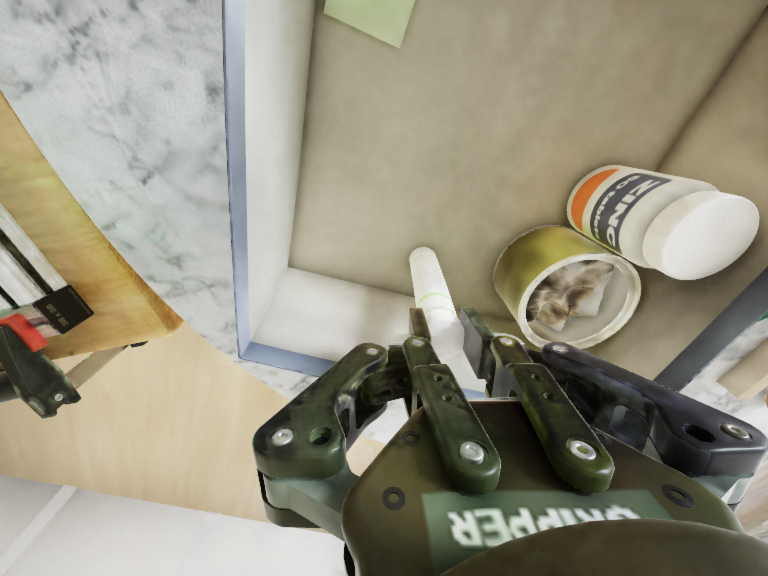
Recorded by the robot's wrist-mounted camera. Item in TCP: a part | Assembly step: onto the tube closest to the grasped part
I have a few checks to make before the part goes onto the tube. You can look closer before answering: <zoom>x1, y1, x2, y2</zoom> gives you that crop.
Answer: <zoom>400, 280, 500, 380</zoom>
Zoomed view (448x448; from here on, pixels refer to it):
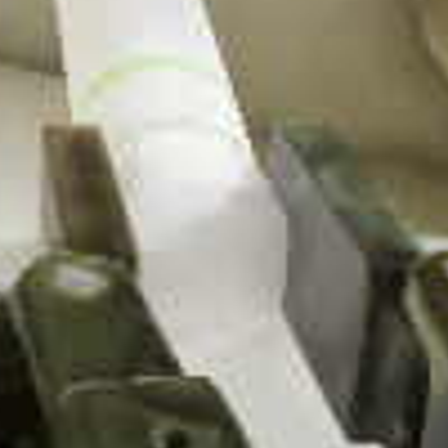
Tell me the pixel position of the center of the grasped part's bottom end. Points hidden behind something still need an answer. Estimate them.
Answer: [175, 217]
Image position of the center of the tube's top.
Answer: [169, 186]
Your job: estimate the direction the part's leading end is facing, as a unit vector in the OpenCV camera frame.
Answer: [0.01, -0.27, 0.96]
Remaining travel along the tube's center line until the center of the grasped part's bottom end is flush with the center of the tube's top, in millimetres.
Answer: 10.6 mm
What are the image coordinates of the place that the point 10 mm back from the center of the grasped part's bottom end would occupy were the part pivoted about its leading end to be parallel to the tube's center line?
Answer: [187, 266]
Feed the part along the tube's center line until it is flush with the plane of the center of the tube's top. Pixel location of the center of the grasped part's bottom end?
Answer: [163, 170]
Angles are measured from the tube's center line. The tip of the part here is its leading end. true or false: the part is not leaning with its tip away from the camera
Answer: false
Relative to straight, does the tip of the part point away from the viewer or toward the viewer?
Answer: away
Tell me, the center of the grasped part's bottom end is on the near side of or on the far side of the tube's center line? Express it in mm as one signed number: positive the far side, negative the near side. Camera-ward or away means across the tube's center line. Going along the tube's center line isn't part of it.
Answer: -2.8
